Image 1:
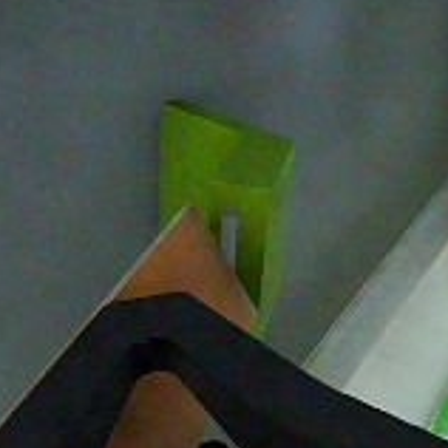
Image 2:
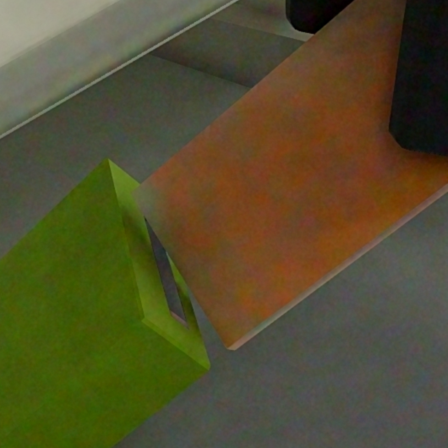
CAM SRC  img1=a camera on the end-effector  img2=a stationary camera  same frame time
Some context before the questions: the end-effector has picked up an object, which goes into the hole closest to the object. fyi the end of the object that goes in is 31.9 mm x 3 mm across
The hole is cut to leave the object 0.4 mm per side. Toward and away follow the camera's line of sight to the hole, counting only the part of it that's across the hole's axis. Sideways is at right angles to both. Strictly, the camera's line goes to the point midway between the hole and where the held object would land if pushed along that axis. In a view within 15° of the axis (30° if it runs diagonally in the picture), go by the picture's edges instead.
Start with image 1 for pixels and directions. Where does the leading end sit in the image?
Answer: (221, 260)
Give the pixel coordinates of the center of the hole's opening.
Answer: (226, 273)
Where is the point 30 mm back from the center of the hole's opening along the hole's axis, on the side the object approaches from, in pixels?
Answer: (184, 355)
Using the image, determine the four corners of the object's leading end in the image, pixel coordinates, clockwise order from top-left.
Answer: (183, 206), (193, 202), (258, 311), (248, 314)
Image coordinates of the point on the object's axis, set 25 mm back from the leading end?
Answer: (182, 323)
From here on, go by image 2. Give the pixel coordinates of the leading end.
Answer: (179, 269)
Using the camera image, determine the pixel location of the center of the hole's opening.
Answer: (161, 257)
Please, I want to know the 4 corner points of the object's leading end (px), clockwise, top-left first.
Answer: (128, 194), (136, 198), (234, 350), (226, 349)
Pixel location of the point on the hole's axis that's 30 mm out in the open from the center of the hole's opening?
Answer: (298, 136)
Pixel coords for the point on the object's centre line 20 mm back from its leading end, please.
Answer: (275, 192)
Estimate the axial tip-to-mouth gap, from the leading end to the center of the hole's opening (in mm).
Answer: 2.1
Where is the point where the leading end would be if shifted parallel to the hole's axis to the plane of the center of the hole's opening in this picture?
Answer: (169, 277)
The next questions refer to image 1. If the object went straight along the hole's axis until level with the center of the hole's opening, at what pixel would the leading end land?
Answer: (224, 255)
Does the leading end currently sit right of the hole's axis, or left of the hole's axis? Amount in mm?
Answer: 2.5 mm left
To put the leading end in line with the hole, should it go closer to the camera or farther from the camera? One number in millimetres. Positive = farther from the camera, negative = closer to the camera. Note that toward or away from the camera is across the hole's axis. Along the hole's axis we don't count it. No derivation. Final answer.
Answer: 4.5
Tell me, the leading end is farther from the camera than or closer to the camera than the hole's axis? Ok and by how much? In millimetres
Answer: 4.5 mm closer
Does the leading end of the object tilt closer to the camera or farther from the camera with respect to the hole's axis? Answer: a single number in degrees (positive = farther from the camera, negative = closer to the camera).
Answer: 0
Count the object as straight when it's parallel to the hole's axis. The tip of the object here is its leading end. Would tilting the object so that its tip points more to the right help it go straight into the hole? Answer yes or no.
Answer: no
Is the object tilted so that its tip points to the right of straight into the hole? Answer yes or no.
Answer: yes
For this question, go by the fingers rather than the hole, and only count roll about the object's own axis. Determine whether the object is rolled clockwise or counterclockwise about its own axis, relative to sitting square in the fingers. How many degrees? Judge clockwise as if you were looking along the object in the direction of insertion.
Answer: 27 degrees counterclockwise
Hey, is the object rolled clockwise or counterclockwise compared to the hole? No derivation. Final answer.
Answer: counterclockwise
